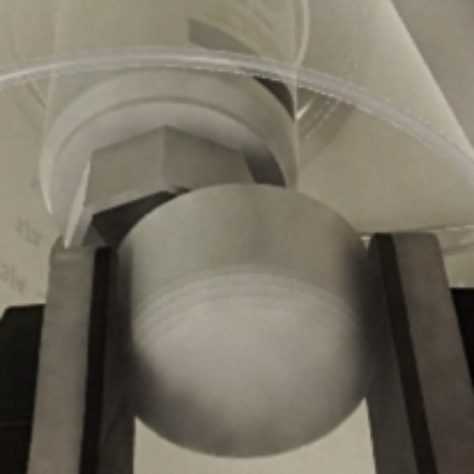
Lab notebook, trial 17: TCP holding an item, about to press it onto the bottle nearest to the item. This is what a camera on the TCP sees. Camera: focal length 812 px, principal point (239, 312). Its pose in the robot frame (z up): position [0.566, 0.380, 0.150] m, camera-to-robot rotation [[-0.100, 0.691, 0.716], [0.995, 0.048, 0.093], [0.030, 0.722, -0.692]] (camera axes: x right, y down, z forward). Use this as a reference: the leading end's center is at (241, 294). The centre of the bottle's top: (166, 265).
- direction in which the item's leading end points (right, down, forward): [-0.03, -0.68, 0.73]
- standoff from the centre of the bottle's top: 5.1 mm
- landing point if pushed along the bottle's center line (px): (240, 265)
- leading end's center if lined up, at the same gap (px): (165, 294)
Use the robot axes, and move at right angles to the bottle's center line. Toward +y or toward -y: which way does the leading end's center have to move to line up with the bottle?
-y
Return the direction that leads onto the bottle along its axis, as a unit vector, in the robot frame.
[0.00, 0.00, -1.00]
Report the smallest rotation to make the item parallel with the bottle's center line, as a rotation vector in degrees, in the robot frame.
[0, 3, 0]
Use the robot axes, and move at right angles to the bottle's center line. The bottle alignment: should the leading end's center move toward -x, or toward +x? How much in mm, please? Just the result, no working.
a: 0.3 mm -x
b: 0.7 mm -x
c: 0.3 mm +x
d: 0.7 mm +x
d
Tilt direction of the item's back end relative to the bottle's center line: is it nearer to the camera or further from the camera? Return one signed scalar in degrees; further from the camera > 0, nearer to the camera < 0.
-3.2
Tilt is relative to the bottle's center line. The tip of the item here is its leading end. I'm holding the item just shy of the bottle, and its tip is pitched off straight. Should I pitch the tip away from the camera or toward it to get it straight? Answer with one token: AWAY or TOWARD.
TOWARD
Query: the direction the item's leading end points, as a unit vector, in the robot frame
[0.06, 0.00, -1.00]
